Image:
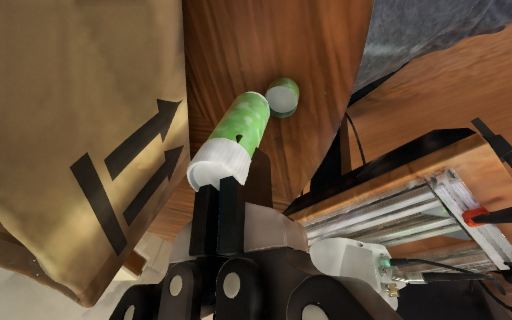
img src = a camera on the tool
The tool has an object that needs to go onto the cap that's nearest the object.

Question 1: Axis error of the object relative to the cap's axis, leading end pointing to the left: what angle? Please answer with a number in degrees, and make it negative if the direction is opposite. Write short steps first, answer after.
Leading end at (253, 106)
50 mm back along its center line: (218, 175)
If it were straight, that would be at (217, 174)
The difference has a component of 1.6 px to the right
At about 3.09 px/mm, that's 1.6 / 3.09 = 0.5 mm
Its tail end leans asin(0.5 / 50) = 1° that way, so its leading end points to the left
So: 1
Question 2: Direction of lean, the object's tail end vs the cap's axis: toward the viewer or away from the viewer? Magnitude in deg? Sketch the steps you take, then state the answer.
Leading end at (253, 106)
50 mm back along its center line: (218, 175)
If it were straight, that would be at (217, 174)
The difference has a component of 0.6 px toward the viewer
At about 2.05 px/mm, that's 0.6 / 2.05 = 0.3 mm
Its tail end leans asin(0.3 / 50) = 0° that way
So: 0°
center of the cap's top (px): (281, 98)
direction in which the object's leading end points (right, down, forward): [0.22, -0.62, 0.75]
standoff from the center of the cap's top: 18.3 mm
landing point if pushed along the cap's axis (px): (261, 91)
